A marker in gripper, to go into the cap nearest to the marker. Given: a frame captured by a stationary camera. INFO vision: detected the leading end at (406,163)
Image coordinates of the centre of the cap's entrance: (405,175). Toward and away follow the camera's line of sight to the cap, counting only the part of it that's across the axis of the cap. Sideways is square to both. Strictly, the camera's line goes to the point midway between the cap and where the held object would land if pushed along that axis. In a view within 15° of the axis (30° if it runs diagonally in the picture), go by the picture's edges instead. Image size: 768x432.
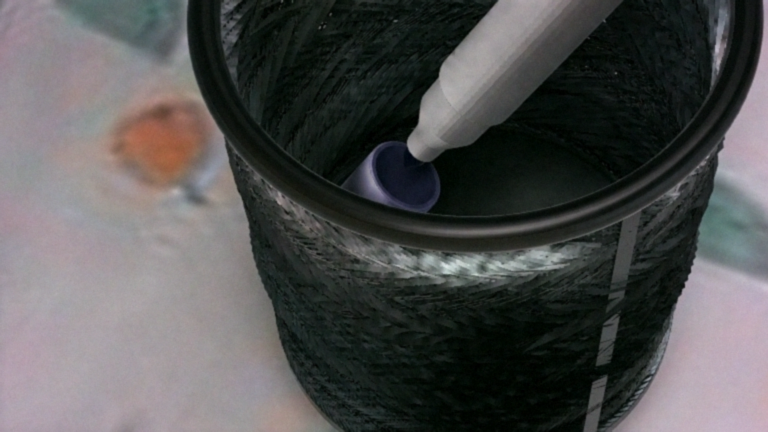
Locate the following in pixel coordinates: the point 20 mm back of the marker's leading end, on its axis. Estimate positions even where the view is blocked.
(458,108)
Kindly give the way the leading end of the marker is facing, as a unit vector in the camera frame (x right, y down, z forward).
[-0.47, 0.49, 0.74]
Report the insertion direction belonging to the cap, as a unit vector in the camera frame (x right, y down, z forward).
[-0.49, 0.50, 0.72]
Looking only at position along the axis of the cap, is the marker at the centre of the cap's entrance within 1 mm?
No
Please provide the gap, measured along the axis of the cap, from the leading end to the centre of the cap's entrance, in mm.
3.5
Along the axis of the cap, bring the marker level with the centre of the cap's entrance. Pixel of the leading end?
(397,173)
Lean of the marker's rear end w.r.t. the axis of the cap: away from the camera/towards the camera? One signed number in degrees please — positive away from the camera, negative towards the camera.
-1
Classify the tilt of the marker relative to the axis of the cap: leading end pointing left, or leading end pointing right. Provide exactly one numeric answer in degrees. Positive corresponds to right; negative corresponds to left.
0
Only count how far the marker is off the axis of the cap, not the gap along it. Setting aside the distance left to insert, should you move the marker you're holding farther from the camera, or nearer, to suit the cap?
Farther
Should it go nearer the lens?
No
